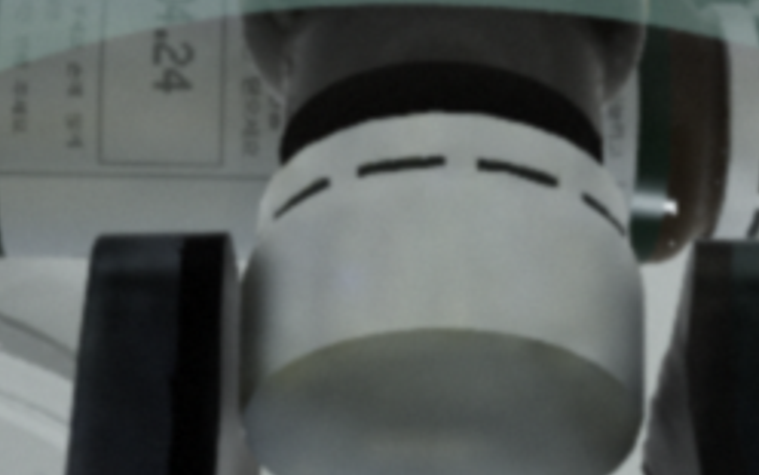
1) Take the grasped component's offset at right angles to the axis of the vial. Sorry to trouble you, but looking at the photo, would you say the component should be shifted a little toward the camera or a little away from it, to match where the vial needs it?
toward
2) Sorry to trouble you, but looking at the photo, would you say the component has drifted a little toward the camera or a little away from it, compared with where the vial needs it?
away
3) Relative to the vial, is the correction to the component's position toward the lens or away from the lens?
Toward the lens
